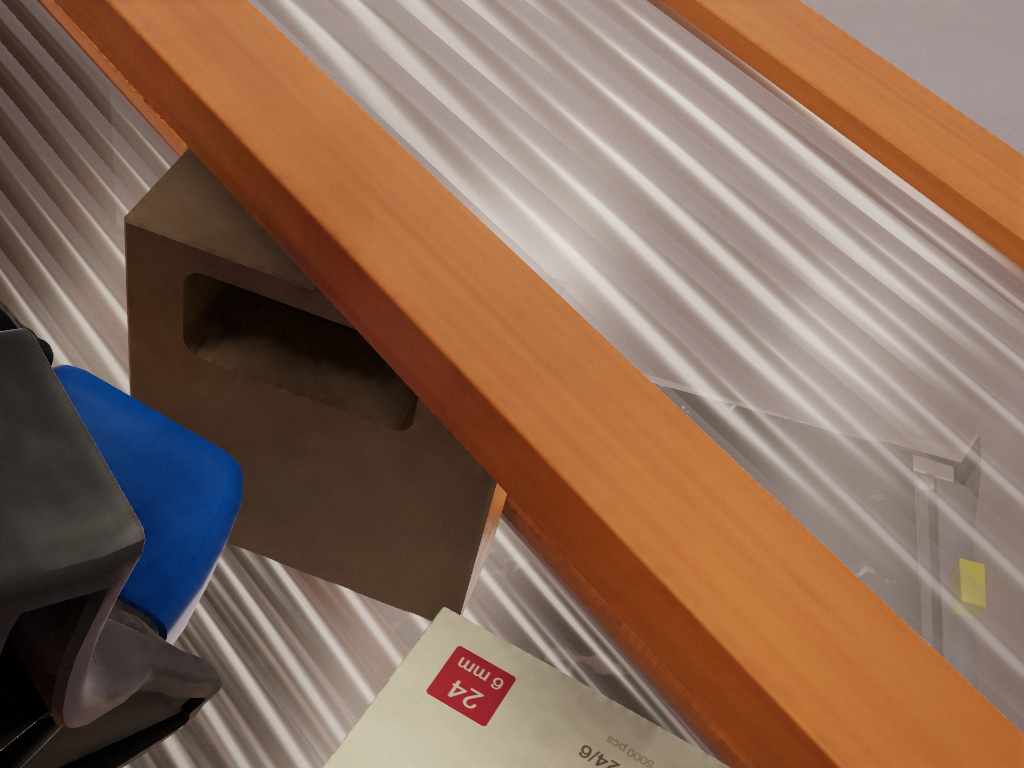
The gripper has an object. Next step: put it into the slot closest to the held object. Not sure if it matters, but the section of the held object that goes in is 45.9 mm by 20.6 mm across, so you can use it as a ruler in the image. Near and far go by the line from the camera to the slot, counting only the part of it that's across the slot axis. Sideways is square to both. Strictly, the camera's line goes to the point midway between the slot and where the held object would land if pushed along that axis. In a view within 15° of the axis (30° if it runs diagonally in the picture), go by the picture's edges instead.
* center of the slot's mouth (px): (299, 353)
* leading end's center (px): (147, 436)
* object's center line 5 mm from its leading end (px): (132, 455)
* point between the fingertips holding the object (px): (131, 488)
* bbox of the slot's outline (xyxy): [182, 266, 426, 436]
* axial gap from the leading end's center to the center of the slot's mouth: 0.0270 m
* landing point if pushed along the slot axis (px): (219, 340)
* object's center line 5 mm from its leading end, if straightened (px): (133, 456)
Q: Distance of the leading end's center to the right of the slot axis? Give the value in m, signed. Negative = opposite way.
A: -0.0134
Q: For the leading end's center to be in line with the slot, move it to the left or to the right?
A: right
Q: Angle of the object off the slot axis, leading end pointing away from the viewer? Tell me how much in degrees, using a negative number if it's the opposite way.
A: 1.3
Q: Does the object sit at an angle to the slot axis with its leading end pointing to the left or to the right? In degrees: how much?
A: 2.3° right
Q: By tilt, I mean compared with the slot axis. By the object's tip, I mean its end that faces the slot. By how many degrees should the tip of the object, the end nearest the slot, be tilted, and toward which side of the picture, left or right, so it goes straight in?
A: 2.3° to the left
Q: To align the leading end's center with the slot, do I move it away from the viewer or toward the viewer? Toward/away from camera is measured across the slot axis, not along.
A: toward
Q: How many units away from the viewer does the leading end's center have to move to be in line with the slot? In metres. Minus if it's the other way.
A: -0.0097
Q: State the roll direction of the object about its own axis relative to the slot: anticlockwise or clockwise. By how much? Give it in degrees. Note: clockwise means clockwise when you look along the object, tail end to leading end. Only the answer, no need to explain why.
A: 12.5° clockwise
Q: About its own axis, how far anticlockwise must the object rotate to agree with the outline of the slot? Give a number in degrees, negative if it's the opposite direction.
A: 12.5
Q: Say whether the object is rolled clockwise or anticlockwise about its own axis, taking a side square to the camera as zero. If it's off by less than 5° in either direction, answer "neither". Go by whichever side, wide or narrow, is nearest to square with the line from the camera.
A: anticlockwise
